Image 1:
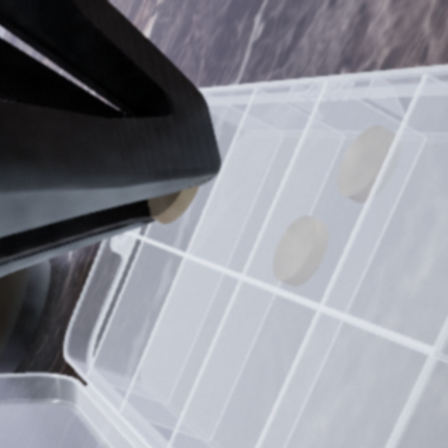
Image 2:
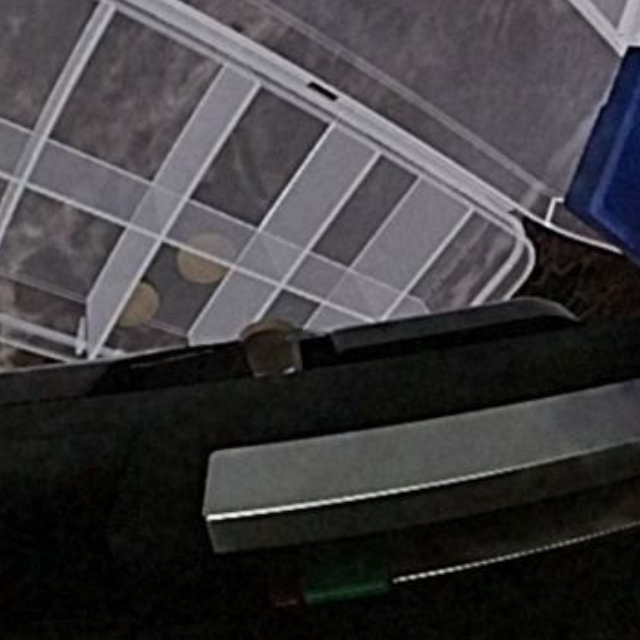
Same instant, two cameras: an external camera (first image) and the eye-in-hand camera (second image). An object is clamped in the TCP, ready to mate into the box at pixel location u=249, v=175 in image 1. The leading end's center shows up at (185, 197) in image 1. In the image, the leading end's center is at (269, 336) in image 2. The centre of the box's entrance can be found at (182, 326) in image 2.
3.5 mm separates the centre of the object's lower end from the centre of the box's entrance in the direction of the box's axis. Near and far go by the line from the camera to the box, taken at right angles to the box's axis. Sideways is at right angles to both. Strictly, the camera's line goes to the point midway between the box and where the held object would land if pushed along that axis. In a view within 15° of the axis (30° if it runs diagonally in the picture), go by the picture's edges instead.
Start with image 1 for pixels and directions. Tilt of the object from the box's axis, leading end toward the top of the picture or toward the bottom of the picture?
down
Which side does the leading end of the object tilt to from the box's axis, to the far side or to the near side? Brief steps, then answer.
If it were straight, the object would be seen about 70° from end-on
It's seen about 63° from end-on
Its rear end leans 70 - 63 = 7° to the near side, so its leading end points to the far side
Answer: far side
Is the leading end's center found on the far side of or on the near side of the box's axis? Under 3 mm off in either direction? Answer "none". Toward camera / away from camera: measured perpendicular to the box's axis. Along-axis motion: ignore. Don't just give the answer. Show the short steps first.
Image 1: leading end at (185, 197), box at (249, 175)
Image 2: leading end at (269, 336), box at (182, 326)
Let g be the gap along the axis, d the offset away from image 1's camera, and s the offset downward in image 1
s ≈ 7.6 mm
In image 1 it looks 8.6 mm out along the axis: 0.92 g + 0.39 d - 0.01 s = 8.6
In image 2 it looks 15.4 mm across the axis (right is positive): 0.74 d + 0.68 s = 15.4
Solving: g = 3.6 mm, d = 13.8 mm
Answer: far side
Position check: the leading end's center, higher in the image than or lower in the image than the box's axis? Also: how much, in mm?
lower, 7.6 mm
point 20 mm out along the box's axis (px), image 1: (141, 124)
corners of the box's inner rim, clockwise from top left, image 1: (256, 88), (324, 82), (241, 273), (187, 253)
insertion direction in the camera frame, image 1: [0.88, 0.30, 0.35]
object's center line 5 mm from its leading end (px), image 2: (270, 355)
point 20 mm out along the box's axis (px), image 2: (200, 404)
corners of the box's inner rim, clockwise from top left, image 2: (162, 241), (278, 286), (200, 395), (91, 364)
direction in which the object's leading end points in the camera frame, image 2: [-0.14, -0.63, 0.77]
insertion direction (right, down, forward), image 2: [-0.30, -0.59, 0.75]
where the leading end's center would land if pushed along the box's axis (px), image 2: (264, 325)
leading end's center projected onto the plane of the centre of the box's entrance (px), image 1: (202, 204)
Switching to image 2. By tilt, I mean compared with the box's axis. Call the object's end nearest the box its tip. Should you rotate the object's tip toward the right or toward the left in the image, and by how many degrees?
Toward the left, 10°
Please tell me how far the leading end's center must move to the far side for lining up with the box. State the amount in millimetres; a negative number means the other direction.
-5.3
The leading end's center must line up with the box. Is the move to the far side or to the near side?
near side
